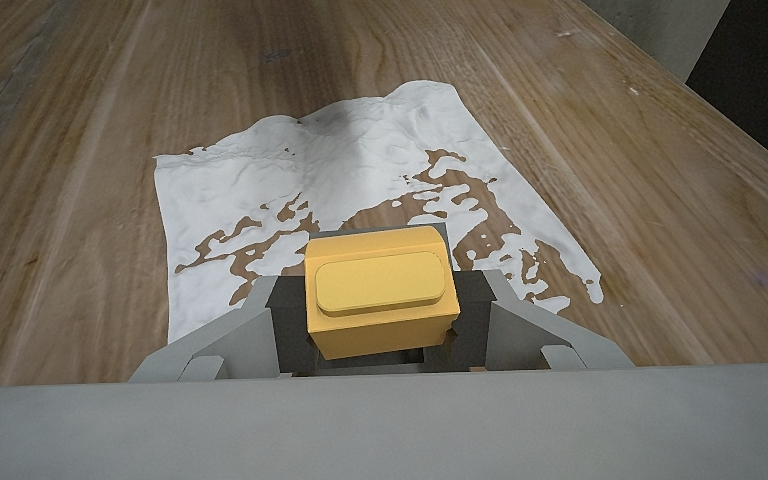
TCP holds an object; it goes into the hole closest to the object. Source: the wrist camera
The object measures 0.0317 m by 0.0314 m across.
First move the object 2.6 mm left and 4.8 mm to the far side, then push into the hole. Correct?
No. Tilt the object's upper end 2 deg left and 12 deg to the far side, pivoting on its bottom. Turn it 5 deg clockwise, as seen from its upper end. Then make that move, and guide it straight in.
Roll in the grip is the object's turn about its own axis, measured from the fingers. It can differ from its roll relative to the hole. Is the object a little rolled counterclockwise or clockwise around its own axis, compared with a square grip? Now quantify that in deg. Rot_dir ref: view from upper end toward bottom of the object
6 deg counterclockwise
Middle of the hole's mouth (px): (372,317)
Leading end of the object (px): (377,296)
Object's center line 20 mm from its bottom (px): (376,269)
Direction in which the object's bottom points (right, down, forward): [0.00, 0.46, 0.89]
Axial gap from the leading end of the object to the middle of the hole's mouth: 20.3 mm
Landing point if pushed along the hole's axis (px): (382,328)
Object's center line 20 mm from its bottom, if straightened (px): (370,255)
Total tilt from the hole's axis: 12 deg
